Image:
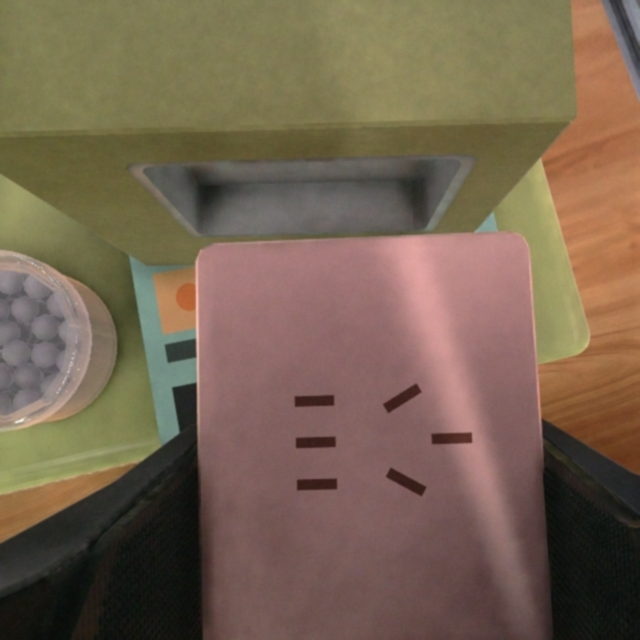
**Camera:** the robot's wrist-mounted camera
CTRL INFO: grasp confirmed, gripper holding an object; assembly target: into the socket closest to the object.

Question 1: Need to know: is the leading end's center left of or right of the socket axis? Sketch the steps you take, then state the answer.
Leading end at (358, 264), socket at (307, 204)
Gap along the axis ≈ 17.6 mm
Pushed straight in, it lands at (356, 184)
Its miss has a component of 49.7 px right
Scale that way ≈ 4.35 px/mm
Offset = 49.7 / 4.35 = 11.4 mm
=> right
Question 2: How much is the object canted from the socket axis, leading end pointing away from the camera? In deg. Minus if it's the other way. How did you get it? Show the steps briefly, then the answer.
Leading end at (358, 264)
50 mm back along its center line: (367, 500)
If it were straight, that would be at (364, 499)
The difference has a component of 0.6 px closer to the camera
At about 0.81 px/mm, that's 0.6 / 0.81 = 0.7 mm
Its back end leans asin(0.7 / 50) = 1° that way, so its leading end points farther from the camera
=> 1
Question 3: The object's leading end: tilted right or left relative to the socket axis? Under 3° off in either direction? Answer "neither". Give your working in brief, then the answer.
Leading end at (358, 264)
50 mm back along its center line: (367, 500)
If it were straight, that would be at (364, 499)
The difference has a component of 3.4 px right
At about 4.79 px/mm, that's 3.4 / 4.79 = 0.7 mm
Its back end leans asin(0.7 / 50) = 1° that way, so its leading end points left
=> neither
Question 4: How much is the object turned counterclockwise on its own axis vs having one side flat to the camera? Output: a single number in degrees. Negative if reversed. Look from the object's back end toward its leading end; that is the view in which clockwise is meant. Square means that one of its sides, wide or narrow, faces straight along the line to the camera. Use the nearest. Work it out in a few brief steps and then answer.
Across its leading end, its midline runs from (224, 269) to (495, 258)
Square to the camera, that would run from (224, 270) to (495, 258)
So it's rolled about 1° clockwise
=> -1
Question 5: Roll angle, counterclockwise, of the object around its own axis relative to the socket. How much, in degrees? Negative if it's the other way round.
1
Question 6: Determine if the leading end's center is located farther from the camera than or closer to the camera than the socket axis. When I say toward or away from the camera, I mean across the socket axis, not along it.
closer
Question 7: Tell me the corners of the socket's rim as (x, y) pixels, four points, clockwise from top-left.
(137, 166), (464, 158), (425, 229), (199, 235)
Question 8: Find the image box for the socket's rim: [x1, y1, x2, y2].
[137, 158, 464, 235]
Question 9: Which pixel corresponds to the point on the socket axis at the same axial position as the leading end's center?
(308, 276)
